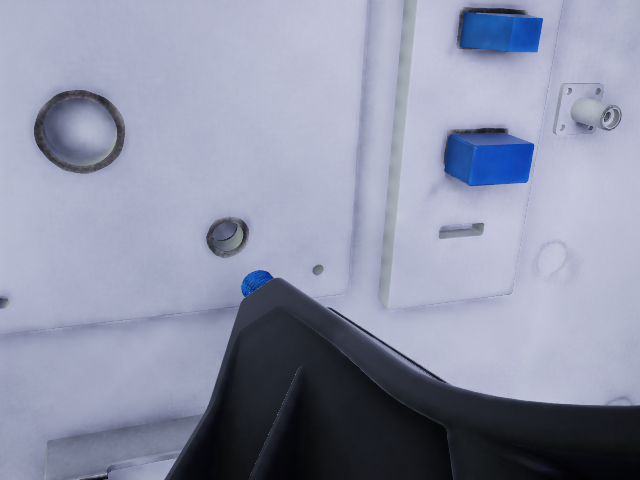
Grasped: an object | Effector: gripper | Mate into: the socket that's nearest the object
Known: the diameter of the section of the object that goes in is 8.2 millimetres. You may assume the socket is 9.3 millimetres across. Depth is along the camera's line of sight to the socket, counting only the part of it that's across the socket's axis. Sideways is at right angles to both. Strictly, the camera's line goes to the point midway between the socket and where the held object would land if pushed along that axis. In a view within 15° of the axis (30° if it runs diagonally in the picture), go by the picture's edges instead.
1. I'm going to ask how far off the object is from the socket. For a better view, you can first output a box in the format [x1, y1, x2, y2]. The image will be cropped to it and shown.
[160, 210, 300, 350]
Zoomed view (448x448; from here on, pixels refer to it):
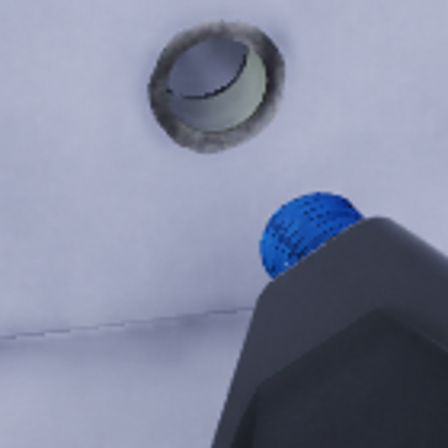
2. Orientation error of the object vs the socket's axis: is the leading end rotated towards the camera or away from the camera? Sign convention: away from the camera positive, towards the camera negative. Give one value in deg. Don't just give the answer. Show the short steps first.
Leading end at (310, 239)
10 mm back along its center line: (354, 290)
If it were straight, that would be at (344, 299)
The difference has a component of 2.4 px towards the camera
At about 12.03 px/mm, that's 2.4 / 12.03 = 0.2 mm
Its rear end leans asin(0.2 / 10) = 1° that way, so its leading end points away from the camera
So: 1
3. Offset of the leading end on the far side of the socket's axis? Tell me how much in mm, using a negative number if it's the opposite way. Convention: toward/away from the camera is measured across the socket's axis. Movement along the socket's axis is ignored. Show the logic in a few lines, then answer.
Leading end at (310, 239), socket at (217, 86)
Gap along the axis ≈ 36.5 mm
Pushed straight in, it lands at (212, 68)
Its miss has a component of 18.0 px towards the camera
Scale that way ≈ 10.03 px/mm
Offset = 18.0 / 10.03 = 1.8 mm
So: -1.8
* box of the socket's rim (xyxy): [166, 38, 267, 134]
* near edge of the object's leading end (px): (286, 196)
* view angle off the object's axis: 29°
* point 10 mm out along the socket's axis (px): (240, 128)
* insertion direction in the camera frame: [-0.33, -0.36, 0.87]
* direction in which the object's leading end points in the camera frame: [-0.40, -0.30, 0.87]
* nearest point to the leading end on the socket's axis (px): (315, 260)
